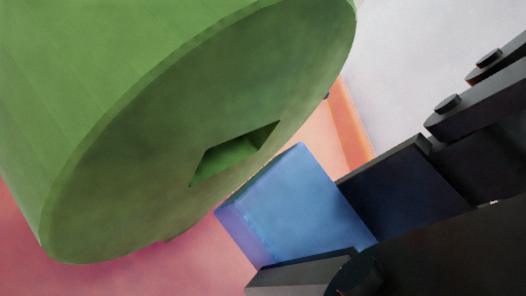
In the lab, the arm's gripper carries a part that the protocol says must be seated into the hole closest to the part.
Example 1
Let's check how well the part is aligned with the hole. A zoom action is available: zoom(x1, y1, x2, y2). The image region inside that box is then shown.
zoom(160, 46, 410, 296)
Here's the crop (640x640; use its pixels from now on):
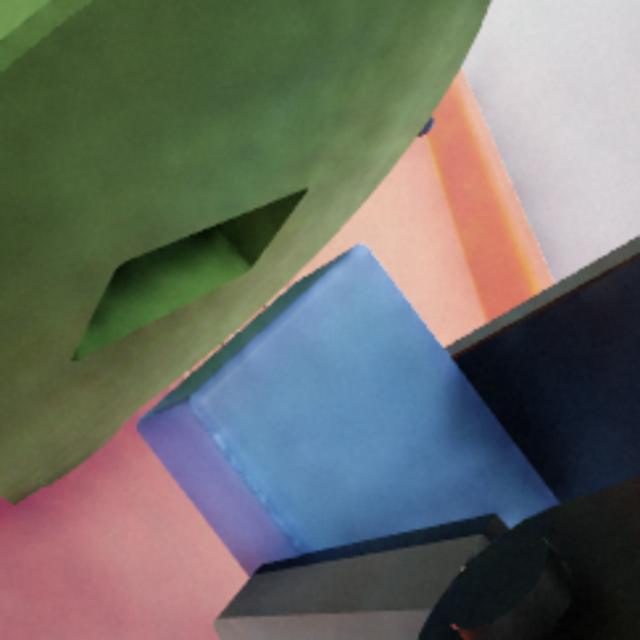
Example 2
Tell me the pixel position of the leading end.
[251, 326]
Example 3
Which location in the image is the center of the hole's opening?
[199, 268]
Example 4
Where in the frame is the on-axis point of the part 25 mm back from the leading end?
[391, 511]
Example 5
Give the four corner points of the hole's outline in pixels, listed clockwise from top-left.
[119, 263], [311, 185], [249, 271], [65, 366]
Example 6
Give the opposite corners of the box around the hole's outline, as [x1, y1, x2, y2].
[65, 185, 311, 366]
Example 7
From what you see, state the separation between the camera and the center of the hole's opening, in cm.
7.5 cm
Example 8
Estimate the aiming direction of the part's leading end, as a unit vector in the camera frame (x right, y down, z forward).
[-0.60, -0.80, -0.02]
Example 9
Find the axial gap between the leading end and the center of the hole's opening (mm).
9.5 mm
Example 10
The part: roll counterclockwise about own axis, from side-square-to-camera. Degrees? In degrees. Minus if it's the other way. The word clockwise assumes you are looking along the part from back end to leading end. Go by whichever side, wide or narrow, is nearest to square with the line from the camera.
-34
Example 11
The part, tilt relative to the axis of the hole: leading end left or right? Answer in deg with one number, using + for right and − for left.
4
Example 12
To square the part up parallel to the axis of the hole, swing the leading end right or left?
left
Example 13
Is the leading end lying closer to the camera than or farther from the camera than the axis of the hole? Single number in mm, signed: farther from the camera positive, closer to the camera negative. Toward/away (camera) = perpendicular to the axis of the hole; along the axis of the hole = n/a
-2.7
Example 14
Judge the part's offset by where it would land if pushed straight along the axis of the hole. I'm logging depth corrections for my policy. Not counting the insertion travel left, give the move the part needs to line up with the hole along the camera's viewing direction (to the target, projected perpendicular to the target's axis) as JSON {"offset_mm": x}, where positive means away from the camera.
{"offset_mm": 2.7}
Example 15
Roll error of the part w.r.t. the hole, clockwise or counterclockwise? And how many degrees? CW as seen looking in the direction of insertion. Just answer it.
counterclockwise, 11°
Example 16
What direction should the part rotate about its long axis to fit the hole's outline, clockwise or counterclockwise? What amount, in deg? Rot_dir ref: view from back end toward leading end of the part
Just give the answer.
clockwise, 11°
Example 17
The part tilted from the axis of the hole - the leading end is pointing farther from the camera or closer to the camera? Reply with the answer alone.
closer
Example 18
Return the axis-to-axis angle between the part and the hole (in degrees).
15°
